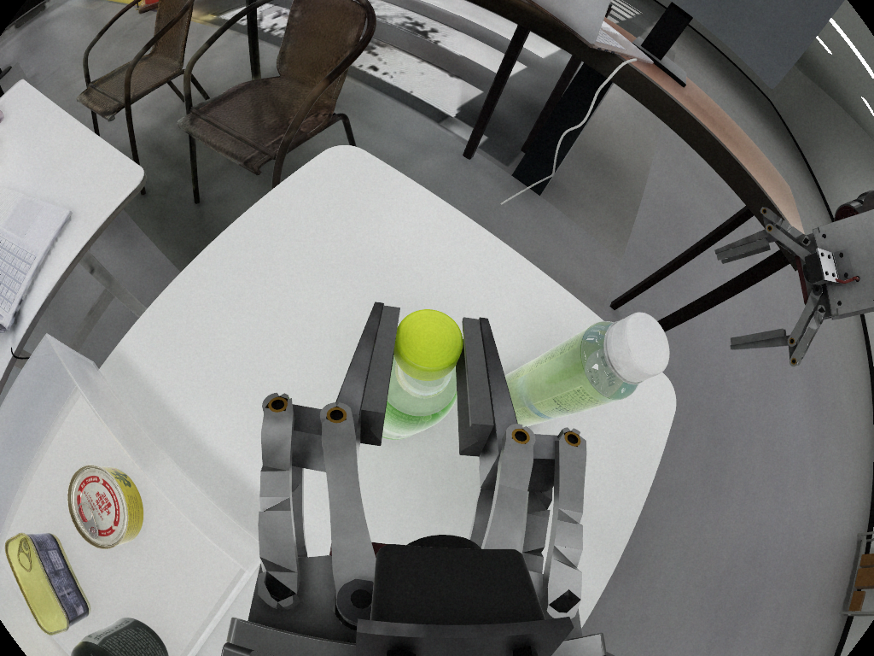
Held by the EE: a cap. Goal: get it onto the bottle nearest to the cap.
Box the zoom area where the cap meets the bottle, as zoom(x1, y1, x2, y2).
zoom(340, 280, 470, 410)
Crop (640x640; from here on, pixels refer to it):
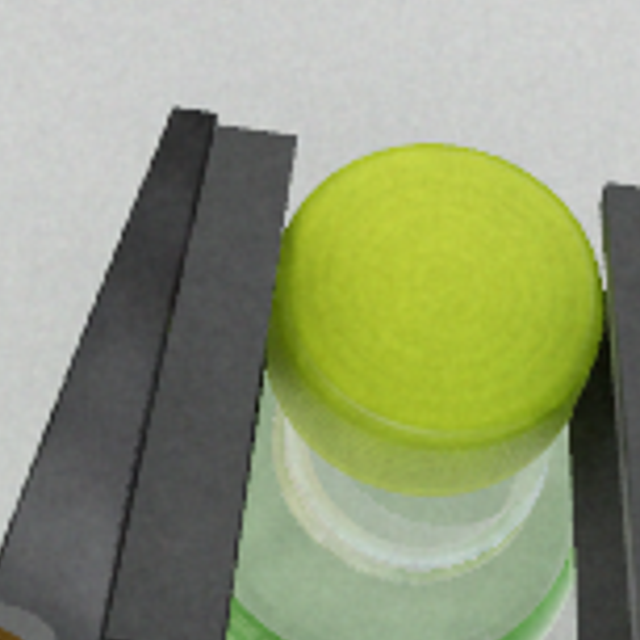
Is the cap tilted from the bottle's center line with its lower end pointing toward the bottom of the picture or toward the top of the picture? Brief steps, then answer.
Lower end at (425, 343)
10 mm back along its center line: (437, 298)
If it were straight, that would be at (448, 309)
The difference has a component of 11.0 px toward the top of the picture
At about 10.72 px/mm, that's 11.0 / 10.72 = 1.0 mm
Its top leans asin(1.0 / 10) = 6° that way, so its lower end points toward the bottom of the picture
Answer: Down
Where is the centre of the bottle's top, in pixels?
(442, 406)
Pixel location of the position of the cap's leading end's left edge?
(262, 336)
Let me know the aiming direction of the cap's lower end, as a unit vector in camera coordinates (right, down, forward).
[-0.14, 0.45, 0.88]
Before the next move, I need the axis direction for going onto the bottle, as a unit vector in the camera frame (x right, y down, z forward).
[-0.24, 0.35, 0.91]
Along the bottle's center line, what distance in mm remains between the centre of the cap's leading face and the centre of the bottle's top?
21.1 mm
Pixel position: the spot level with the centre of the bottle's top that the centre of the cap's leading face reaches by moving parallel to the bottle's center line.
(382, 402)
